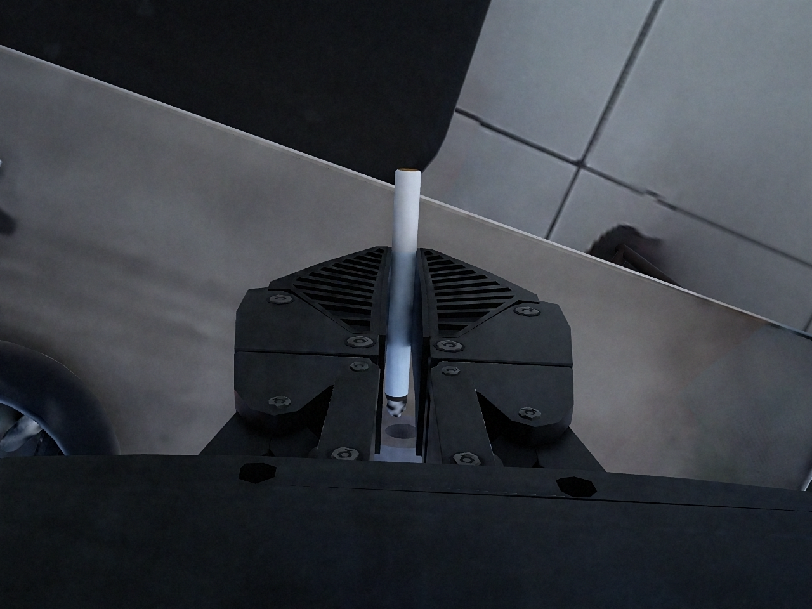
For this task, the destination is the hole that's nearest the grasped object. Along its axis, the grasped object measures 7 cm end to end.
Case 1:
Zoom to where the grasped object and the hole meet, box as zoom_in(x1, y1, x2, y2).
zoom_in(310, 270, 510, 470)
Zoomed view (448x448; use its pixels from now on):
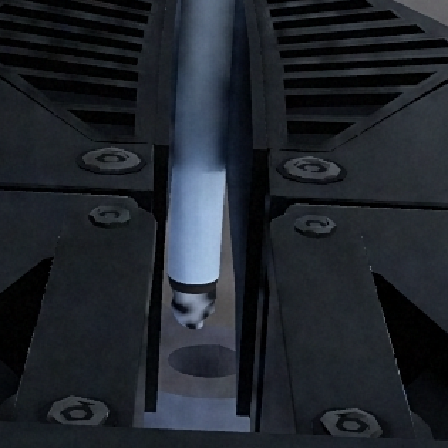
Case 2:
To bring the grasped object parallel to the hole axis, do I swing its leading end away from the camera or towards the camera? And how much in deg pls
towards, 4°
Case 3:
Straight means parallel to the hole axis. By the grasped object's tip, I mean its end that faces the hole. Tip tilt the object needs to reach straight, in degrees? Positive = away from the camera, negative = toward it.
-4°
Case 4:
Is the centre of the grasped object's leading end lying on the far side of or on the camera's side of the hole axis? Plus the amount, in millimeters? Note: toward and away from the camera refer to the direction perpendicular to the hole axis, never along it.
camera's side, 4.4 mm
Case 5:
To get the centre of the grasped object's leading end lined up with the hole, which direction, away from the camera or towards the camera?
away
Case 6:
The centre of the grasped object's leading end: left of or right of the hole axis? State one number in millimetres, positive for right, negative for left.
-2.4
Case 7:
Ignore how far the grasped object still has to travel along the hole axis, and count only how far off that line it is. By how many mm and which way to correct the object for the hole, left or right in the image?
2.4 mm right
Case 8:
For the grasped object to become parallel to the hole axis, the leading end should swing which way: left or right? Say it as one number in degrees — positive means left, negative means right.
0
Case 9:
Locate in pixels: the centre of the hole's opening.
(207, 360)
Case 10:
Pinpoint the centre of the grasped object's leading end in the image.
(190, 325)
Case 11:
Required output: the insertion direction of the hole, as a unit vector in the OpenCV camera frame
[-0.05, 0.97, 0.24]
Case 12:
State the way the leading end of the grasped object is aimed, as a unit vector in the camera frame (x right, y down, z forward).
[-0.05, 0.95, 0.31]
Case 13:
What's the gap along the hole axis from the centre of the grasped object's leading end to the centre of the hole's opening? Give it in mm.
6.7 mm
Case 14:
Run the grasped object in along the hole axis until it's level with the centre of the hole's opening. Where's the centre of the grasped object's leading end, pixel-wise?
(188, 373)
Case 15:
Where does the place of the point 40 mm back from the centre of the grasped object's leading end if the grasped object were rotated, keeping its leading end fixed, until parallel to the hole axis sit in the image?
(206, 20)
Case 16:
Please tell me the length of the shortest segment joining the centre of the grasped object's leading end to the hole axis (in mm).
5.0 mm
